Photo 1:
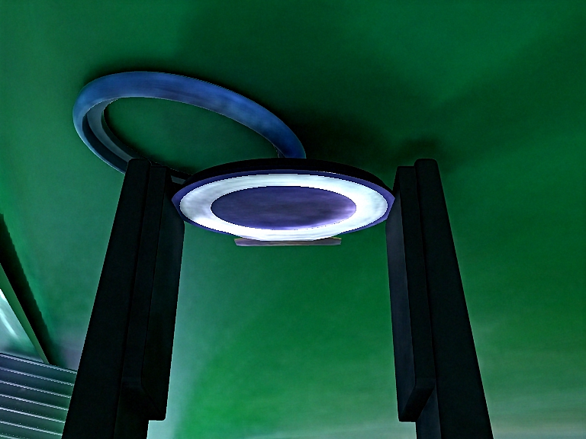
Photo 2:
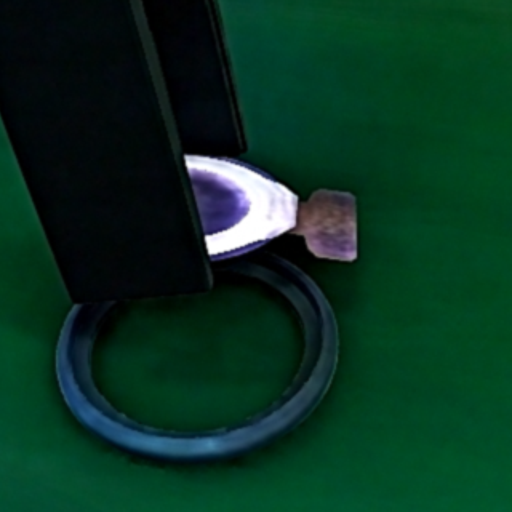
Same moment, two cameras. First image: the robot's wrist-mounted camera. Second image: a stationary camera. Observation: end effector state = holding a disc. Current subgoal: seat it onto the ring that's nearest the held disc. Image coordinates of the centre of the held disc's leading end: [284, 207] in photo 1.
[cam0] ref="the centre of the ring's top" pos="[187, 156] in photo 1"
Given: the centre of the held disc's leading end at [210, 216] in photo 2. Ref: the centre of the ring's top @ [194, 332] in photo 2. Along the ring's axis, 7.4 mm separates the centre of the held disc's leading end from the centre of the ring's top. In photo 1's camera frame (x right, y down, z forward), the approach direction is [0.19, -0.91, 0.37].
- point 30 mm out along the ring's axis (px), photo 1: [149, 291]
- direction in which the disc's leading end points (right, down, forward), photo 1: [0.00, -0.96, 0.29]
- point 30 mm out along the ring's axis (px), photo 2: [173, 197]
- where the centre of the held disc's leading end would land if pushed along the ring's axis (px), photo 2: [213, 245]
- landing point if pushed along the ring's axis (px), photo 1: [291, 175]

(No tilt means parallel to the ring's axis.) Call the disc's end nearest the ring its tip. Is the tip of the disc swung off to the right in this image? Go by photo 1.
No.

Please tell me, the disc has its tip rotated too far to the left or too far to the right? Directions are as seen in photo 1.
Too far to the left.

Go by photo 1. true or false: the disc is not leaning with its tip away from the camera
true

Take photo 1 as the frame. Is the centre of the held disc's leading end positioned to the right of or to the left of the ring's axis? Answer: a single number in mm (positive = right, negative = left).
22.1

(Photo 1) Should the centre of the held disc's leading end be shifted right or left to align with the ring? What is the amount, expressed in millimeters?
left, 22.1 mm
